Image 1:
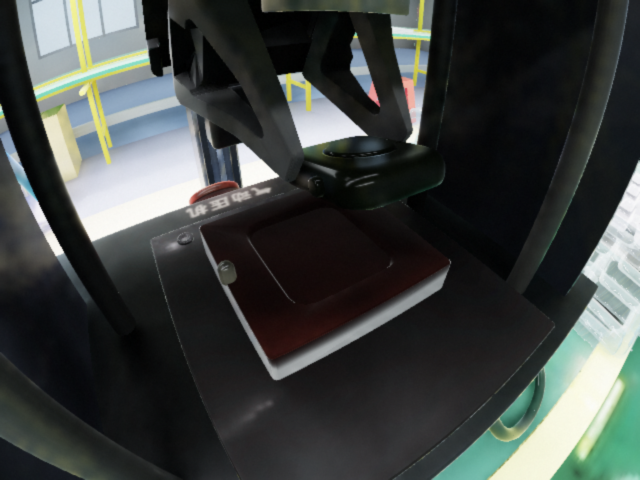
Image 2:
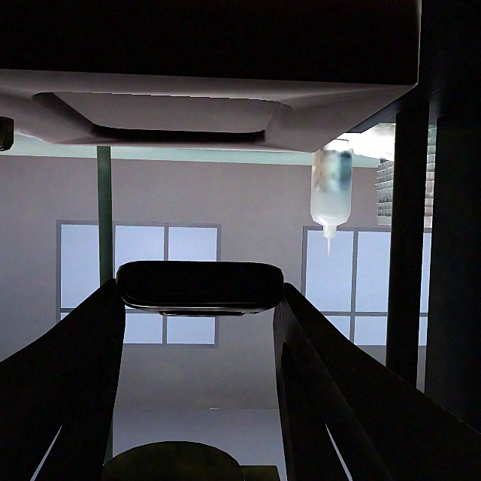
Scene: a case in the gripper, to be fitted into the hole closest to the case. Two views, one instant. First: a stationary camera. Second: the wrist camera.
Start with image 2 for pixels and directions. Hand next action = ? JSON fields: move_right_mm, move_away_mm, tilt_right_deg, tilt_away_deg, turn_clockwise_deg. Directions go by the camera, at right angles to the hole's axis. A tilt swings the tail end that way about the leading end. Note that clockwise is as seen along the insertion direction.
{"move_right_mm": -7.7, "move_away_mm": -15.6, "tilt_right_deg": 1, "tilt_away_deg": 13, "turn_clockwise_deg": 0}
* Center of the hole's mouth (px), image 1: [317, 242]
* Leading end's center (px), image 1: [362, 179]
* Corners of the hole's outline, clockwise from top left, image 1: [239, 228], [332, 196], [404, 258], [296, 311]
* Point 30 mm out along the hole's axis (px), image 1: [317, 177]
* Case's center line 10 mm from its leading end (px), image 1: [359, 149]
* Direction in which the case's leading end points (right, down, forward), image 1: [0.12, 0.87, 0.48]
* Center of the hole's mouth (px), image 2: [173, 125]
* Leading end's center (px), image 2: [202, 272]
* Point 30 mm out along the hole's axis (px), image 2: [171, 258]
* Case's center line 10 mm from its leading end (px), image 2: [201, 310]
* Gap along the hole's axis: 35 mm
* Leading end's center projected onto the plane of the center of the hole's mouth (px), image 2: [205, 137]
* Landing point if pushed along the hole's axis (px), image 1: [354, 260]
